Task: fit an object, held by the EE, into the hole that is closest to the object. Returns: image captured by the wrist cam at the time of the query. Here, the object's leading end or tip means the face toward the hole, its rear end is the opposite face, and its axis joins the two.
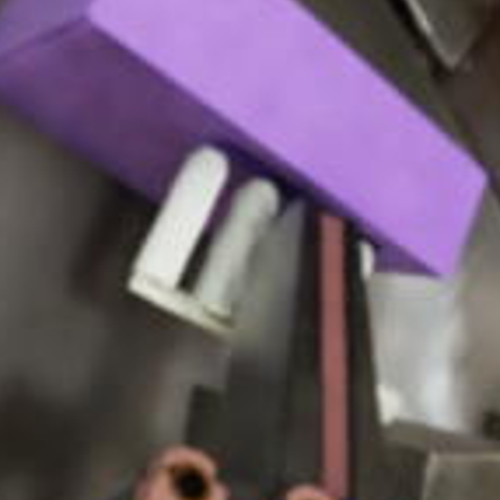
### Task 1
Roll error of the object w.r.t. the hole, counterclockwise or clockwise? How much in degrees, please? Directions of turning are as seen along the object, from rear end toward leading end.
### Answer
10.9 deg counterclockwise
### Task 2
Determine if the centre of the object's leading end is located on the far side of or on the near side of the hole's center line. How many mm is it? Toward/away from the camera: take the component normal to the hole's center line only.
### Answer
Can't tell exactly from this view: probably between 5.0 mm to the near side and 5.0 mm to the far side. I'd look again from closer, or from another side.
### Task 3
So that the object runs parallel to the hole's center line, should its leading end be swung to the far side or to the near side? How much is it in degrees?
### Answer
0.3 deg to the near side
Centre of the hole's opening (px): (300, 198)
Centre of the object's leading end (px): (288, 201)
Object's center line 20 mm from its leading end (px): (250, 286)
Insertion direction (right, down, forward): [0.38, -0.89, 0.25]
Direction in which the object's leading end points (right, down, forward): [0.38, -0.89, 0.26]
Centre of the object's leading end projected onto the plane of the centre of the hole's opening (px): (289, 198)
